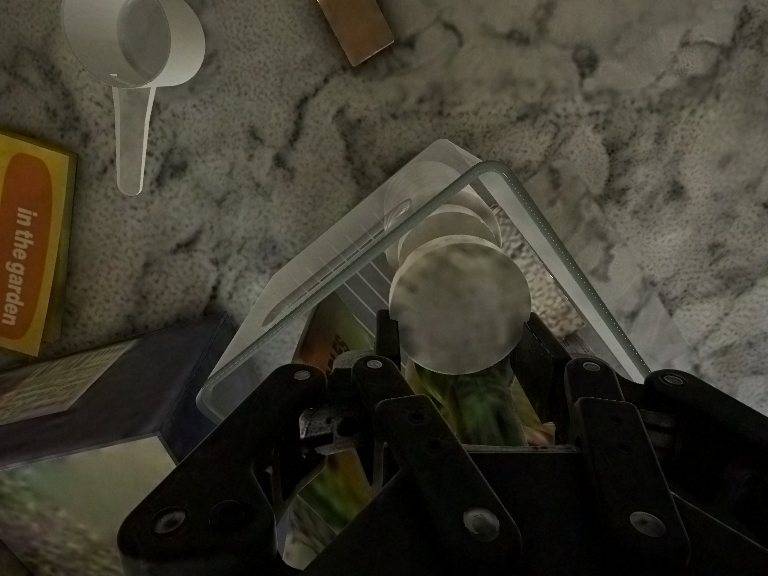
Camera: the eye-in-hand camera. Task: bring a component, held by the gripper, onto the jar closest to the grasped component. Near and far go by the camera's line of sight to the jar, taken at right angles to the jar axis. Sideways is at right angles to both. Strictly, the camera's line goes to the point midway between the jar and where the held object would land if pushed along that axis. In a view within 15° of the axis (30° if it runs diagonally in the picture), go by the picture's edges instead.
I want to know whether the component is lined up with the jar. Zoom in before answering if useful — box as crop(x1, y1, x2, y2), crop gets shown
crop(300, 120, 560, 380)
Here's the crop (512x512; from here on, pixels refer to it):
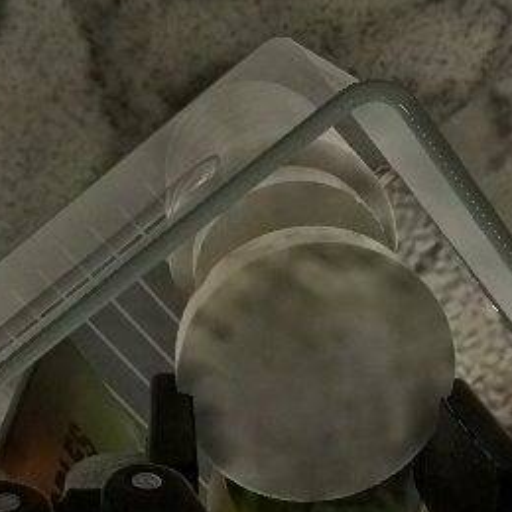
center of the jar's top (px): [293, 277]
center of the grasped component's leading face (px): [304, 351]
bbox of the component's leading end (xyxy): [176, 226, 434, 467]
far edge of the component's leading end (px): [346, 461]
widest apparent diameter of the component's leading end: 262 px
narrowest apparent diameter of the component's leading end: 238 px
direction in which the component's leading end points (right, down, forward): [-0.01, -0.30, 0.95]
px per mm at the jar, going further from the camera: 4.5
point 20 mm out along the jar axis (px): [308, 314]
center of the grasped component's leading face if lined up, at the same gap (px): [315, 333]
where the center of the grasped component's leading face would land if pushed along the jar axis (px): [284, 293]
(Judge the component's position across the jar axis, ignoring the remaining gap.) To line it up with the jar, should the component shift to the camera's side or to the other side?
the camera's side
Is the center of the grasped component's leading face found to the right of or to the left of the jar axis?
left
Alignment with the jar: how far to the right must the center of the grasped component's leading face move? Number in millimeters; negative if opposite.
3.0
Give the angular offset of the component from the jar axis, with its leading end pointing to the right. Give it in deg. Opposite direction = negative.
-2
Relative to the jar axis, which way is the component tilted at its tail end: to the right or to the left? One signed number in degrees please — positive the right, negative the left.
2
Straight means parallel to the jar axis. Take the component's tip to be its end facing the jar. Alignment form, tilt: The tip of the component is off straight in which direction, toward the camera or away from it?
The tip is off straight by 5° away from the camera.
